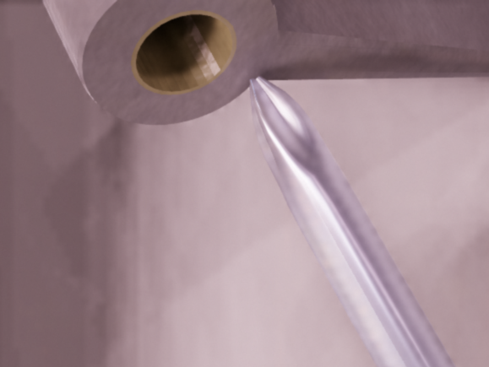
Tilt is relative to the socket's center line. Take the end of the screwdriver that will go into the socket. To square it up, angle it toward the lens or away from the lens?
Away from the lens
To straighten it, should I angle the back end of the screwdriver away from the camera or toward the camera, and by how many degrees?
Toward the camera, 3 degrees
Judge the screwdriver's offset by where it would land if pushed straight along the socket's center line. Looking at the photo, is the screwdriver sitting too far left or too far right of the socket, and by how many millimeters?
Too far right, 4.4 mm
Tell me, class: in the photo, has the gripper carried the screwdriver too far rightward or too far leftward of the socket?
It has carried it too far rightward.
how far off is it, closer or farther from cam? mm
farther, 6.7 mm
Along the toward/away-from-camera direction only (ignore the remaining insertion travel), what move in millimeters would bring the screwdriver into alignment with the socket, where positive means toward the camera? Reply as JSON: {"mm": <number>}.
{"mm": 6.7}
